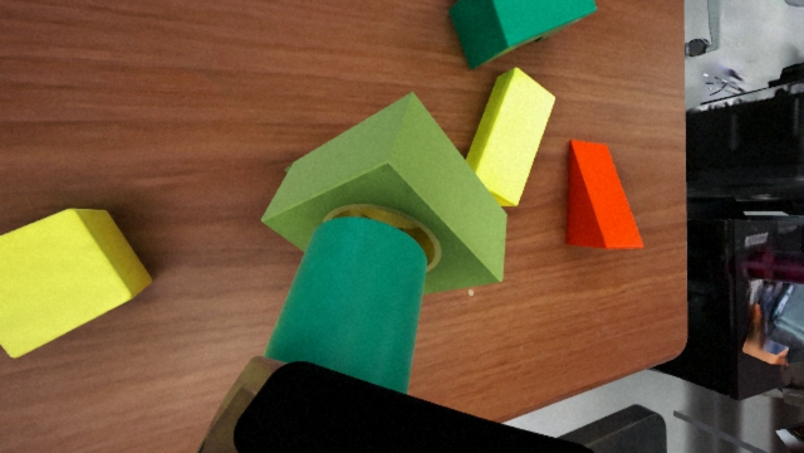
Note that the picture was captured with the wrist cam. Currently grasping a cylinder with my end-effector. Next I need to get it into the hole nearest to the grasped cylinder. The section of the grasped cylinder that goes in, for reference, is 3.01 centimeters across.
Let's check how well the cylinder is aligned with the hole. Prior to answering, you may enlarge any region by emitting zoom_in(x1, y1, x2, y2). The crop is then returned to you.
zoom_in(270, 80, 580, 390)
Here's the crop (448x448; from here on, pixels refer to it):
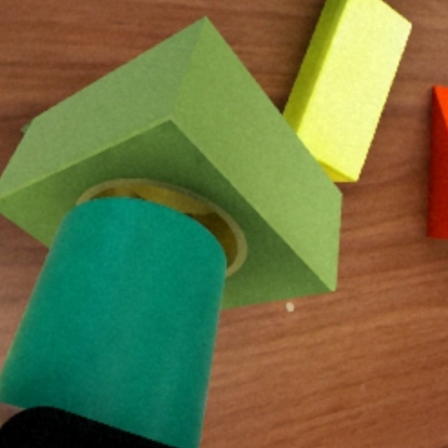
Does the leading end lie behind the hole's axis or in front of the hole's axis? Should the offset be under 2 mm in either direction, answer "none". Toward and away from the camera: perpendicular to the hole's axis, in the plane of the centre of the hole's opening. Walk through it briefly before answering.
Leading end at (143, 249), hole at (159, 237)
Gap along the axis ≈ 7.8 mm
Pushed straight in, it lands at (154, 214)
Its miss has a component of 20.6 px toward the viewer
Scale that way ≈ 2.92 px/mm
Offset = 20.6 / 2.92 = 7.1 mm
=> in front
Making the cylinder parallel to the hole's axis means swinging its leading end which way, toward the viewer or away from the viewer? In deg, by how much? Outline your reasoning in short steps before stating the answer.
If it were straight, the cylinder would be seen about 59° from end-on
It's seen about 58° from end-on
Its rear end leans 59 - 58 = 1° toward the viewer, so its leading end points away from the viewer
=> 1 deg toward
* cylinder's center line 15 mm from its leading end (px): (120, 328)
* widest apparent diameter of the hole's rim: 159 px
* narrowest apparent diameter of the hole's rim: 86 px
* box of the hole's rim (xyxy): [83, 185, 238, 279]
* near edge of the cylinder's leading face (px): (157, 200)
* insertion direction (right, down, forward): [0.22, -0.78, 0.59]
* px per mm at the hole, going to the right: 5.1
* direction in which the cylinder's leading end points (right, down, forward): [0.18, -0.78, 0.60]
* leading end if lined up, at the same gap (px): (148, 271)
